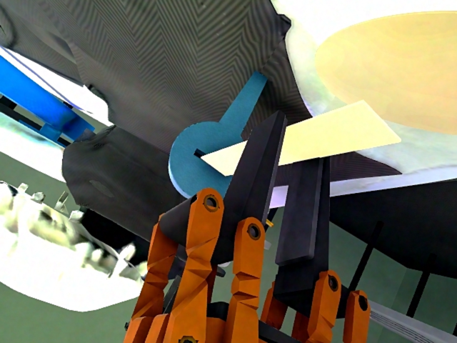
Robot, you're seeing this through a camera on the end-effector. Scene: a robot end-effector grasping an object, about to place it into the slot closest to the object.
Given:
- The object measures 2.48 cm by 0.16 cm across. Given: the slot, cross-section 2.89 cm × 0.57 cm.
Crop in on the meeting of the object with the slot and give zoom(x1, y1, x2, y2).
zoom(160, 120, 260, 220)
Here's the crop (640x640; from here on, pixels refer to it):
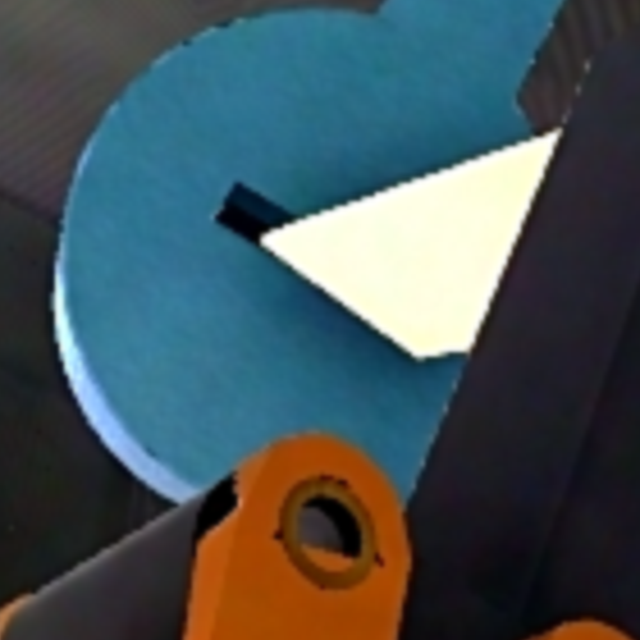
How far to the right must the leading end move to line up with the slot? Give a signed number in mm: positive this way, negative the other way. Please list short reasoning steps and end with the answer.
Leading end at [343, 296], slot at [325, 261]
Gap along the axis ≈ 3.6 mm
Pushed straight in, it lands at [338, 300]
Its miss has a component of 12.7 px to the right
Scale that way ≈ 8.07 px/mm
Offset = 12.7 / 8.07 = 1.6 mm
=> -1.6
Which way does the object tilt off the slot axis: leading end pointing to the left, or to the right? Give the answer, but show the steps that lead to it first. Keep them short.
Leading end at [343, 296]
30 mm back along its center line: [466, 264]
If it were straight, that would be at [387, 258]
The difference has a component of 81.5 px to the right
At about 9.1 px/mm, that's 81.5 / 9.1 = 9.0 mm
Its rear end leans asin(9.0 / 30) = 17° that way, so its leading end points to the left
=> Left
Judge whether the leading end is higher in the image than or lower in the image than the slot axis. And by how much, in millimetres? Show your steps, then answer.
Leading end at [343, 296], slot at [325, 261]
Gap along the axis ≈ 3.6 mm
Pushed straight in, it lands at [338, 300]
Its miss has a component of 39.5 px toward the bottom of the picture
Scale that way ≈ 8.06 px/mm
Offset = 39.5 / 8.06 = 4.9 mm
=> Lower, 4.9 mm
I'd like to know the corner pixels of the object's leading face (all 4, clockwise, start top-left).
[266, 232], [423, 348], [417, 359], [259, 243]
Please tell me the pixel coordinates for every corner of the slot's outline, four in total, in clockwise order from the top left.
[236, 180], [437, 302], [414, 341], [212, 219]
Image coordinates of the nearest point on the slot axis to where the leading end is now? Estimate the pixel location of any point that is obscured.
[330, 256]
